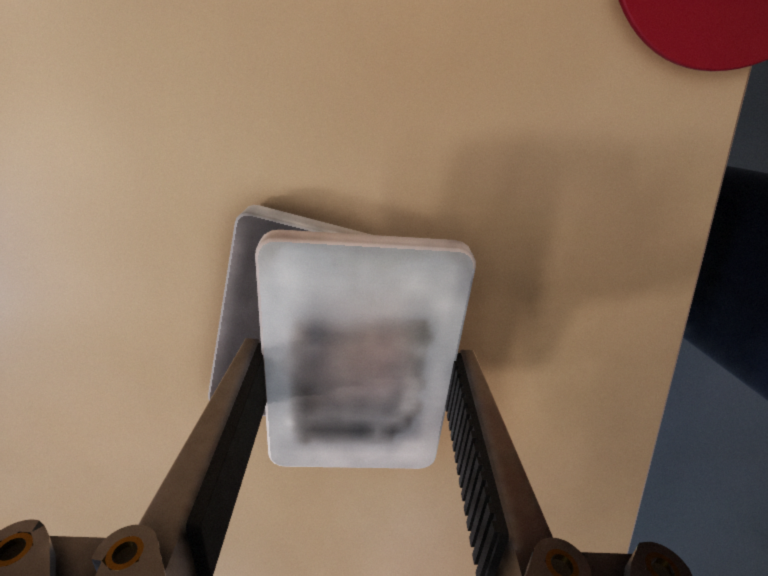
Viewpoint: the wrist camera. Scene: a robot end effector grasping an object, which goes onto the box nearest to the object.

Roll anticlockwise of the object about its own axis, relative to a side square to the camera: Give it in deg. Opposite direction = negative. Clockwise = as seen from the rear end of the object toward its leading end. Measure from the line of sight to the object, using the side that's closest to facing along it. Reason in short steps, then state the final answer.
Across its leading end, its midline runs from [268, 354] to [447, 360]
Square to the camera, that would run from [268, 358] to [448, 356]
So it's rolled about 3° clockwise
Answer: -3
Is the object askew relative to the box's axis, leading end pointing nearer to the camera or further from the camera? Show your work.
If it were straight, the object would be seen about 32° from end-on
It's seen about 39° from end-on
Its rear end leans 39 - 32 = 7° further from the camera, so its leading end points nearer to the camera
Answer: Nearer
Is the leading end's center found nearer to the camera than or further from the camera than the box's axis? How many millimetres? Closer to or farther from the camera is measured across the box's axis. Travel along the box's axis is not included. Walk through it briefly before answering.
Leading end at [359, 357], box at [297, 334]
Gap along the axis ≈ 24.3 mm
Pushed straight on, it lands at [360, 324]
Its miss has a component of 18.6 px nearer to the camera
Scale that way ≈ 2.24 px/mm
Offset = 18.6 / 2.24 = 8.3 mm
Answer: Nearer, 8.3 mm
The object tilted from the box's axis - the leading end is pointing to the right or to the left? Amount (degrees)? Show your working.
Leading end at [359, 357]
10 mm back along its center line: [359, 377]
If it were straight, that would be at [359, 374]
The difference has a component of 0.8 px to the right
At about 3.1 px/mm, that's 0.8 / 3.1 = 0.3 mm
Its rear end leans asin(0.3 / 10) = 2° that way, so its leading end points to the left
Answer: Left, 2°
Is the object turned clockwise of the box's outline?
No.
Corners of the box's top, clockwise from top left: [235, 207], [403, 251], [346, 433], [204, 406]
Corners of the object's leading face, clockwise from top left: [260, 226], [472, 239], [430, 451], [273, 448]
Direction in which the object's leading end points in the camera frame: [-0.05, -0.50, 0.87]
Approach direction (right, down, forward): [-0.04, -0.40, 0.92]
